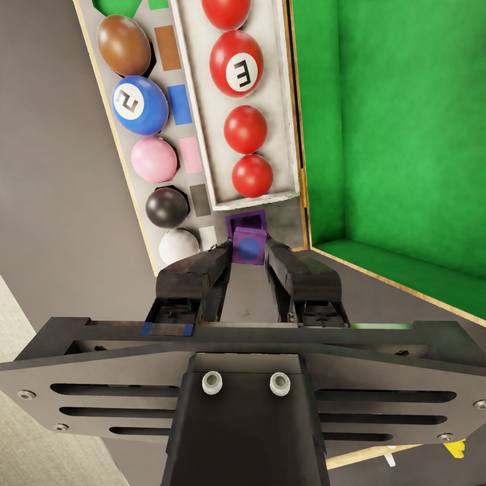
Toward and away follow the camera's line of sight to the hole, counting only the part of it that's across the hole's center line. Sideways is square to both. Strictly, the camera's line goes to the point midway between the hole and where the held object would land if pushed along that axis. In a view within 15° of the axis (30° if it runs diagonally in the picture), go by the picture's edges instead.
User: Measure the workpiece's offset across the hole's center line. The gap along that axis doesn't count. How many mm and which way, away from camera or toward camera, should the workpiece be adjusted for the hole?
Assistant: 4 mm toward the camera.
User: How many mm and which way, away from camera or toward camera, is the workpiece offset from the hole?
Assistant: 4 mm away from the camera.
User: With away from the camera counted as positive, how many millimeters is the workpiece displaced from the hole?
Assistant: 4 mm
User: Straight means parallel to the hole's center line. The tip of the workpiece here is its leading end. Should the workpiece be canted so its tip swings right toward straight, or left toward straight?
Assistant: Left
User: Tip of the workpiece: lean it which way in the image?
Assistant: Left
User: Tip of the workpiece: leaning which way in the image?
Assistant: Right
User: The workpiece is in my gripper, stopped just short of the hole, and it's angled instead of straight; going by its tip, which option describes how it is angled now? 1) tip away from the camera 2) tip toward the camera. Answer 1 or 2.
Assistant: 1
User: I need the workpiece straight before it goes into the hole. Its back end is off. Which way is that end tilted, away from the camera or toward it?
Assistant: Toward the camera.
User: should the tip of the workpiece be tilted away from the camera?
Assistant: no
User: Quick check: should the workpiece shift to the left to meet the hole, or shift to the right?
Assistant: It should shift to the right.
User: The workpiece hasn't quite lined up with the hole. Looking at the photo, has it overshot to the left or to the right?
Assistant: It has overshot to the left.
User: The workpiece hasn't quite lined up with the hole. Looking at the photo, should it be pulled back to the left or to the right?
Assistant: It should be pulled back to the right.
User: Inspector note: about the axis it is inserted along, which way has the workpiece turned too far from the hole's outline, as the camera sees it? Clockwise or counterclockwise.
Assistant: clockwise
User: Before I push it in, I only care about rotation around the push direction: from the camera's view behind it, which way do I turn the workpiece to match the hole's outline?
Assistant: Counterclockwise
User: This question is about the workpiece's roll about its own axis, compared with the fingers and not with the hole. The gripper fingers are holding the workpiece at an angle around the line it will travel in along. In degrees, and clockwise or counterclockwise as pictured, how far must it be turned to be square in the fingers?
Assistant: 7 degrees, counterclockwise
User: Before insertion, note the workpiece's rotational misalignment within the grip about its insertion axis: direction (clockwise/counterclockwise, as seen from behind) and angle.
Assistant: Clockwise, 7°
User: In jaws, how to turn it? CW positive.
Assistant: -7°
